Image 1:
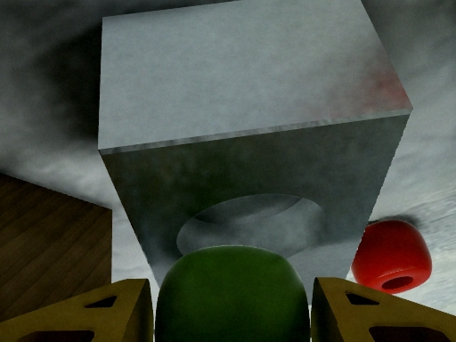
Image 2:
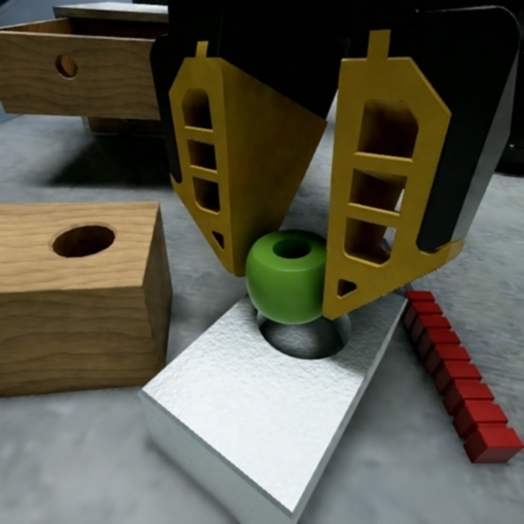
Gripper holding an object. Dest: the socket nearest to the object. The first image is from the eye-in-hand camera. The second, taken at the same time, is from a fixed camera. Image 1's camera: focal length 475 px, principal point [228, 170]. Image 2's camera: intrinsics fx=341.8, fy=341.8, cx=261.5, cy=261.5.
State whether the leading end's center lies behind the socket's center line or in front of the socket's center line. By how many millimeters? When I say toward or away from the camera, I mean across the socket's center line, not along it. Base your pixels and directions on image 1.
0 mm
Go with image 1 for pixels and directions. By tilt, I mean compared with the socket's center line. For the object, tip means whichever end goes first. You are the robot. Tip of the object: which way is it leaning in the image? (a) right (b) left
a
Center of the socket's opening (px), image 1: [252, 235]
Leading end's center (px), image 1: [232, 270]
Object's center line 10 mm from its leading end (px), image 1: [232, 320]
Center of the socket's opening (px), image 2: [303, 320]
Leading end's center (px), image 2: [292, 299]
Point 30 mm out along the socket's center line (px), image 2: [317, 247]
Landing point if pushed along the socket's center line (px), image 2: [290, 313]
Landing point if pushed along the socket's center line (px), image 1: [227, 240]
